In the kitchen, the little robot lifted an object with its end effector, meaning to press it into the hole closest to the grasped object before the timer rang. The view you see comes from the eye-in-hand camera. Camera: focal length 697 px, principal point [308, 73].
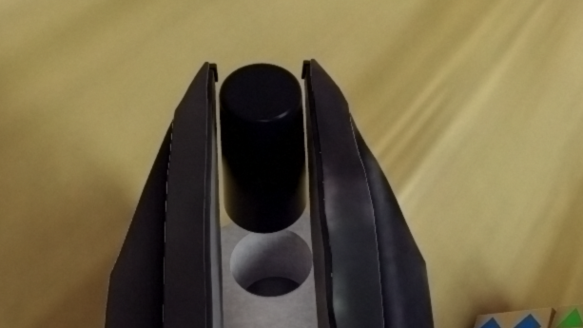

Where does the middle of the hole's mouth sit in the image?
[271, 260]

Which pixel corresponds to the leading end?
[265, 198]

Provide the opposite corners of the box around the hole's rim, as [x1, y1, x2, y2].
[230, 227, 312, 296]

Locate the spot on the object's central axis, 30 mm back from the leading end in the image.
[260, 91]

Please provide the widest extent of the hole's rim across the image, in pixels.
83 px

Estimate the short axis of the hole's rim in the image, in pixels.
69 px

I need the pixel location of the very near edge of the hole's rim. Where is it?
[273, 296]

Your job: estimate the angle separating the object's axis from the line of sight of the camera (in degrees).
35.2 deg

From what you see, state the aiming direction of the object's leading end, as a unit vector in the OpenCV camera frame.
[-0.02, 0.71, 0.70]

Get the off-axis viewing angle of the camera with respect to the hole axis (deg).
36.0 deg

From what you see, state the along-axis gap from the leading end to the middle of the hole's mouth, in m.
0.020 m

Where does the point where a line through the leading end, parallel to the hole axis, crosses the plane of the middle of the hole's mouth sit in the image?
[269, 259]

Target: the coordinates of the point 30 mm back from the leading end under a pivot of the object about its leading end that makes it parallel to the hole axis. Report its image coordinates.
[257, 79]

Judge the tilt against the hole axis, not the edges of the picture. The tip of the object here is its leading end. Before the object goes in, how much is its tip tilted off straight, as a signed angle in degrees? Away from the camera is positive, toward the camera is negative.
+5.7°

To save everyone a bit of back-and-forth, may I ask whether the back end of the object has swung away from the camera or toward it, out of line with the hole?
Toward

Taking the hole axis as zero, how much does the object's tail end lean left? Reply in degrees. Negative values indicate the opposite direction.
-0.6
